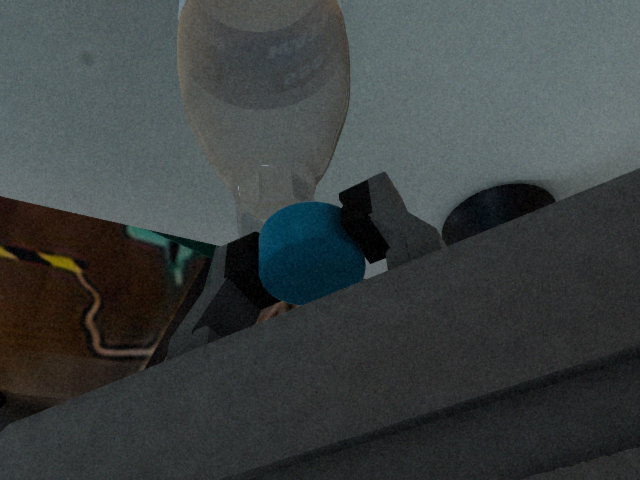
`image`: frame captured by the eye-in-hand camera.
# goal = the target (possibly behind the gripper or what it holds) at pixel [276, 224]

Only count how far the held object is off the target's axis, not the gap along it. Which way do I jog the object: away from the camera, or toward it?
toward
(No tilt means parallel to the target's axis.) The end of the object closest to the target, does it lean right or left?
It leans right.
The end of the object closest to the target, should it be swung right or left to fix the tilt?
It should be swung left.
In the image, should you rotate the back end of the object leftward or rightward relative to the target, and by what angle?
Rightward, 2°
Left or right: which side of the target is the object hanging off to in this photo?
right
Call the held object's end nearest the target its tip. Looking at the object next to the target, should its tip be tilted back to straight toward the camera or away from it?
Its tip should be tilted back toward the camera.
